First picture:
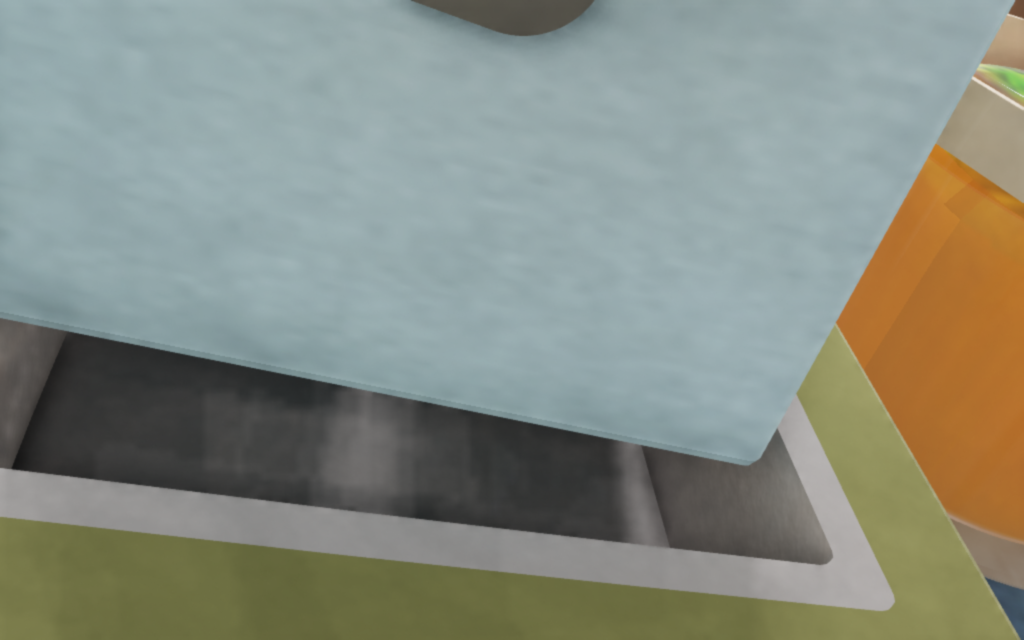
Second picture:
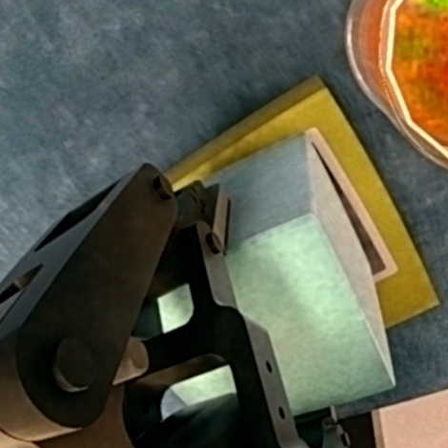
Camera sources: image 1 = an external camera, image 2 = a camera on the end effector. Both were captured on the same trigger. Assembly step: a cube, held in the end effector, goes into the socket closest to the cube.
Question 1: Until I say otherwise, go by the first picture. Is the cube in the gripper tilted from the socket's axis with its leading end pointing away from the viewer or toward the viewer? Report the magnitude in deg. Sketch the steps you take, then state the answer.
If it were straight, the cube would be seen about 61° from end-on
It's seen about 61° from end-on
Its tail end leans 61 - 61 = 0°
=> 0°

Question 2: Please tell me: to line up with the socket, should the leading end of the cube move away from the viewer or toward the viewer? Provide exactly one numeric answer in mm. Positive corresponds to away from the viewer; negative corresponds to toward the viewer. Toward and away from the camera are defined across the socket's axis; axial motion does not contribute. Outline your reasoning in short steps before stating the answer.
The first picture: leading end at x=400, y=193, socket at x=414, y=257
The second picture: leading end at x=265, y=234, socket at x=281, y=247
Let g be the gap along the axis, d the offset away from the first picture's camera, and s the offset to the right in the first picture
s ≈ -3.2 mm
In the first picture it looks 6.6 mm out along the axis: 0.84 g + 0.54 d + 0.01 s = 6.6
In the second picture it looks -5.7 mm out along the axis: 0.53 g - 0.78 d - 0.34 s = -5.7
Solving: g = 1.6 mm, d = 9.8 mm
=> -9.8

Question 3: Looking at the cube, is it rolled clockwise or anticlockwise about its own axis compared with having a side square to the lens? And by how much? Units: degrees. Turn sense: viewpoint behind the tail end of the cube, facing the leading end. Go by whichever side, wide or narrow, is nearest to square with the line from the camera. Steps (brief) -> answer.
Across its leading end, its midline runs from x=73, y=118 to x=696, y=262
Square to the camera, that would run from x=76, y=115 to x=697, y=265
So it's rolled about 1° anticlockwise
=> Anticlockwise, 1°

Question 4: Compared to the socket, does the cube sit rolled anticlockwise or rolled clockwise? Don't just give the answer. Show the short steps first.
Across its leading end, its midline runs from x=73, y=118 to x=696, y=262
Matched to the socket, that would run from x=63, y=132 to x=690, y=246
So it's rolled about 5° clockwise
=> Clockwise

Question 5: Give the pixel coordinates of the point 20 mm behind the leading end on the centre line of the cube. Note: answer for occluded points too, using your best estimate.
x=438, y=26

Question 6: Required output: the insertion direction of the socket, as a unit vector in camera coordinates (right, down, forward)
[-0.27, 0.78, 0.56]

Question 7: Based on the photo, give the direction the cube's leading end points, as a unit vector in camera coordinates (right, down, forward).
[-0.26, 0.78, 0.57]

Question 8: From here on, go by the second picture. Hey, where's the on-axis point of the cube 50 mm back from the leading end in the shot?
x=259, y=309

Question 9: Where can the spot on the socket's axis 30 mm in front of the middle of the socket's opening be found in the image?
x=281, y=288

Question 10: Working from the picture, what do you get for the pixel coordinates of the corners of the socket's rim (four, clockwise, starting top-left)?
x=167, y=226, x=310, y=138, x=387, y=268, x=257, y=329

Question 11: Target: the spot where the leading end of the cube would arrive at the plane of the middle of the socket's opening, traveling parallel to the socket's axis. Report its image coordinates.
x=265, y=232

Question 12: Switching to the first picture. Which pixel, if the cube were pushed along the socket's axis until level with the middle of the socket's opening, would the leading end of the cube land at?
x=397, y=205

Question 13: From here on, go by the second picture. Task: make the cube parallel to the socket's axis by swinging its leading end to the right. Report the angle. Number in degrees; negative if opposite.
-1
